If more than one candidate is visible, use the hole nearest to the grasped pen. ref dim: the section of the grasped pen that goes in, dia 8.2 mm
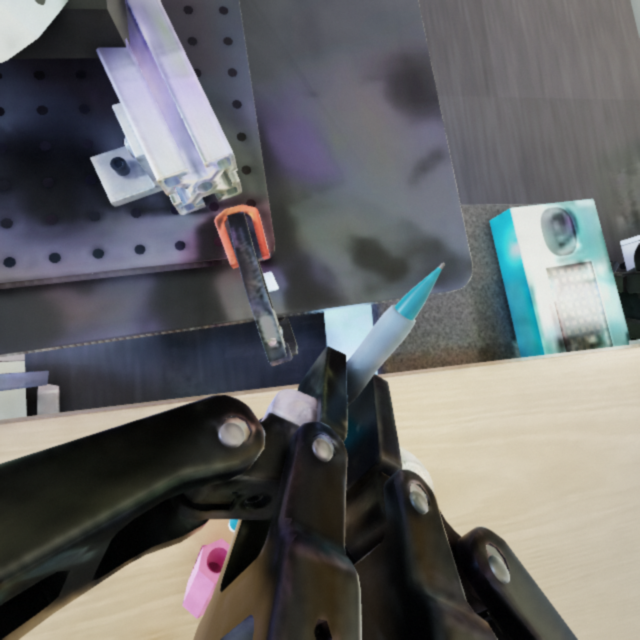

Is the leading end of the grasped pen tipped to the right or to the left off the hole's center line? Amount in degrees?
8 degrees left
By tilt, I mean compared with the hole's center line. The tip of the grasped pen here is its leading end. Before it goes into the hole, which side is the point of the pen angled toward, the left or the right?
It's angled toward the left.
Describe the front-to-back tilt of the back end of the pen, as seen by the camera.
Leaning toward the camera
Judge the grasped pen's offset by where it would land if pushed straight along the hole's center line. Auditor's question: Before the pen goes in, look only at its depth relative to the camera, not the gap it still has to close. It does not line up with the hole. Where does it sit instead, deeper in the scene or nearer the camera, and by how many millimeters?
Nearer the camera, 1.6 mm
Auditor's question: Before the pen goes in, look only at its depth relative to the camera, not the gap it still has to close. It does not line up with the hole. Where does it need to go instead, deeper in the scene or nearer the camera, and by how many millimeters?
Deeper in the scene, 1.6 mm
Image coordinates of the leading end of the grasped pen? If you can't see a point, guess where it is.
(234,525)
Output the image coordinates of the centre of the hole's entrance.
(218,559)
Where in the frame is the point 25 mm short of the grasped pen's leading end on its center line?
(255,499)
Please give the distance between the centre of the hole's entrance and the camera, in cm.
21.2 cm
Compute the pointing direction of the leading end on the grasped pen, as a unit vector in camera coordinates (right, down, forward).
[-0.50, 0.76, 0.42]
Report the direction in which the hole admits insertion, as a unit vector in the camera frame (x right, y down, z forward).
[-0.39, 0.84, 0.39]
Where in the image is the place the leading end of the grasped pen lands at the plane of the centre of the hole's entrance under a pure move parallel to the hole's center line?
(216,562)
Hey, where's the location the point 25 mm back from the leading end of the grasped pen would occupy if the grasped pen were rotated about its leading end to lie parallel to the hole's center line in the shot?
(249,493)
